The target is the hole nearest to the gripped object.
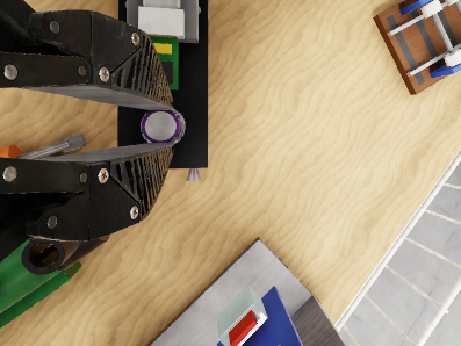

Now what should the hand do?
It's lined up and straight, so guide it straight in.
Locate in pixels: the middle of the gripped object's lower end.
x=161, y=126
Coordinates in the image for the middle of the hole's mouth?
x=163, y=126
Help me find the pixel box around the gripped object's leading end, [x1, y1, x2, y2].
[143, 109, 180, 143]
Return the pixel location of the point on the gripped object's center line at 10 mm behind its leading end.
x=160, y=126
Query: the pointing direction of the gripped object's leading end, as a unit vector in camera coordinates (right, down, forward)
[-0.30, 0.03, 0.95]
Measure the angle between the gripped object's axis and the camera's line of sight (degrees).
3
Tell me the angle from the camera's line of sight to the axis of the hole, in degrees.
5
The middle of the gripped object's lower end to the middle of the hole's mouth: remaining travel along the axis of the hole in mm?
Can't tell exactly from nearly end-on: probably 6 to 30 mm. A side view would settle it.
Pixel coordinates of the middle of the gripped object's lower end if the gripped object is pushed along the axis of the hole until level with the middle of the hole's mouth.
x=163, y=126
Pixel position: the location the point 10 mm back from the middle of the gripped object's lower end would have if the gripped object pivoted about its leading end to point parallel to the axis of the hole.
x=160, y=126
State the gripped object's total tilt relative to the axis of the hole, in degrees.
2
